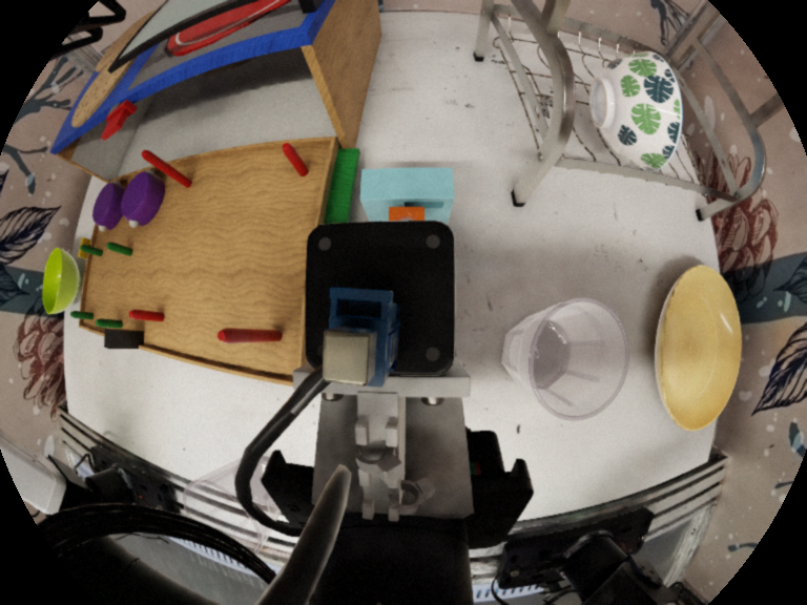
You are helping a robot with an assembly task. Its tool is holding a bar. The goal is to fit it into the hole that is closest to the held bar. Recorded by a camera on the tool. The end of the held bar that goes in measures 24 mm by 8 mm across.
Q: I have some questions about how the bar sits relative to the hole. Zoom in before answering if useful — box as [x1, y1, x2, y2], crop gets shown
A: [340, 150, 480, 290]
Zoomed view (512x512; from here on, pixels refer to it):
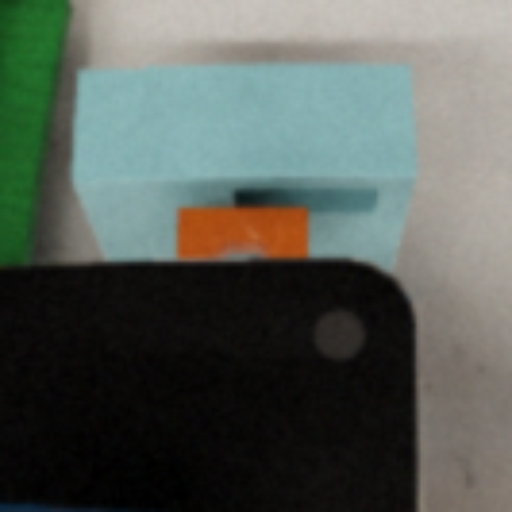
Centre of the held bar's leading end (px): (243, 213)
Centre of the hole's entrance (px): (304, 201)
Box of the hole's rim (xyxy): [232, 189, 378, 213]
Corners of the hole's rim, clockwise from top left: (232, 189), (378, 189), (374, 213), (234, 213)
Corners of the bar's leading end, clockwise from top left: (177, 207), (307, 206), (306, 219), (181, 220)
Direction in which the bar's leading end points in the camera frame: [0.01, -1.00, 0.01]
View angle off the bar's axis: 71.3°
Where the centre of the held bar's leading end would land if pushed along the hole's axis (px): (243, 196)

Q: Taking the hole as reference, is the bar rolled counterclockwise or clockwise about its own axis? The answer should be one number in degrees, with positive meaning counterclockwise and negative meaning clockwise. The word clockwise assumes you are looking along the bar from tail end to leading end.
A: -0.5

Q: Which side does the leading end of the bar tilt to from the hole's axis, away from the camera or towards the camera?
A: Towards

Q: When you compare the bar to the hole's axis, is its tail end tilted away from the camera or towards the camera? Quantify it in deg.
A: Away, 5.3°

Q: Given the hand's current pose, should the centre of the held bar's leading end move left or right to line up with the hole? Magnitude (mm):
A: Right, 11.7 mm

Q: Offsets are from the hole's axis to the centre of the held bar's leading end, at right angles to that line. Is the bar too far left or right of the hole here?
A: left

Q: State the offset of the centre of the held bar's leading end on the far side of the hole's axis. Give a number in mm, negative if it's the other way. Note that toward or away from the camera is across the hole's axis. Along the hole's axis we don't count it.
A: -2.4
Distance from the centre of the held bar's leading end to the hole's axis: 11.9 mm
